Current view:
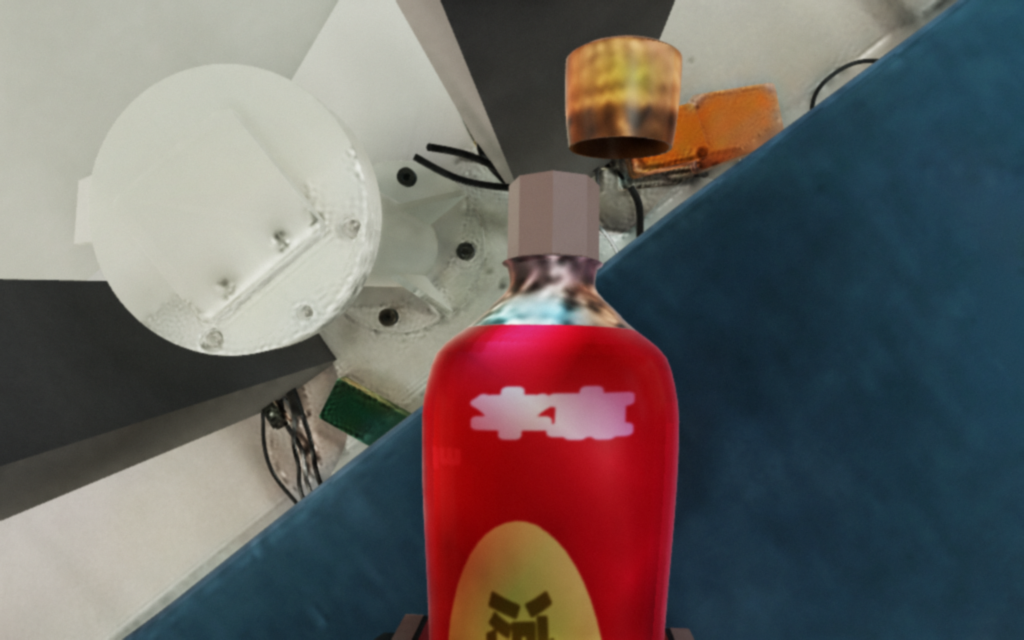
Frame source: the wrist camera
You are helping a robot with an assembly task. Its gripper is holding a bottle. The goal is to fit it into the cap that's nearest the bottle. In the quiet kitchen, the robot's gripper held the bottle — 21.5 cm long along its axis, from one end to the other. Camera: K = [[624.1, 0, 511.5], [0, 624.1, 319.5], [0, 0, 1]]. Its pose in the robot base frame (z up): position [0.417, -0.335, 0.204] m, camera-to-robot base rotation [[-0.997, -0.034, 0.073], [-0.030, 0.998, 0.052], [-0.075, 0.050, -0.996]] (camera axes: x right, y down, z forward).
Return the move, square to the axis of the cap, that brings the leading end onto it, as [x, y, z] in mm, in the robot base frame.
[-17.6, 0.0, 1.4]
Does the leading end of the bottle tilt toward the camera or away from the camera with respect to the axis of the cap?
away
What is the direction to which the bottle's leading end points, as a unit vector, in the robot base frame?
[0.02, -0.99, -0.15]
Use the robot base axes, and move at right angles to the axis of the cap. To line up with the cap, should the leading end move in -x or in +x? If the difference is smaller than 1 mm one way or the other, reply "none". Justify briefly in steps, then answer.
Move right ≈ 17.6 mm, along [-1.00, 0.00, 0.04]
Move away from the camera ≈ -0.7 mm, along [-0.04, 0.00, -1.00]
x: 17.6 × -1.0 + -0.7 × -0.04 = -17.6 mm
=> -x
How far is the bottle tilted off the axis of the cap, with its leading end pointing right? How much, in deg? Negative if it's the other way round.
-1
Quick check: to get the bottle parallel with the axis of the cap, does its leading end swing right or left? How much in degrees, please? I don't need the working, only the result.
right, 1°
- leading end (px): [553, 185]
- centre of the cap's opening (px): [620, 148]
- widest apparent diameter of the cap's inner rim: 98 px
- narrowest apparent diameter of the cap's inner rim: 22 px
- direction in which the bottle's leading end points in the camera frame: [0.02, -0.99, 0.10]
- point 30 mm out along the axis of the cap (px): [615, 259]
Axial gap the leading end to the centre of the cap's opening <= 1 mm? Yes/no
no
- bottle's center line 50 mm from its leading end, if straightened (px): [547, 365]
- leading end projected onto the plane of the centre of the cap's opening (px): [555, 148]
